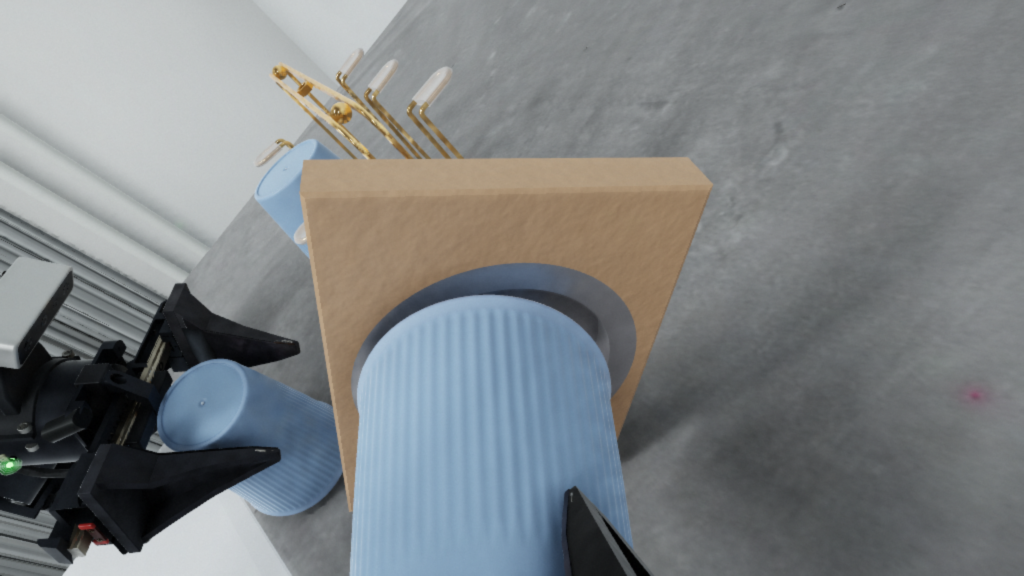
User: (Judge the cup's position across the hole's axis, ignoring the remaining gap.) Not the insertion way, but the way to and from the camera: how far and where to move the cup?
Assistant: 14.0 mm farther from the camera

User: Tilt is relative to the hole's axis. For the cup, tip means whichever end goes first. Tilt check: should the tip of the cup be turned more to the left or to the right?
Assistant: left

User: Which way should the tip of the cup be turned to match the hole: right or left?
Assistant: Left

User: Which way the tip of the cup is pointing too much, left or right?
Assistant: It points too much to the right.

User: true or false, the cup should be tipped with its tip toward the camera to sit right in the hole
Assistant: true

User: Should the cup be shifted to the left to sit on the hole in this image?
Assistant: No

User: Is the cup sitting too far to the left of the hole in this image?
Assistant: Yes
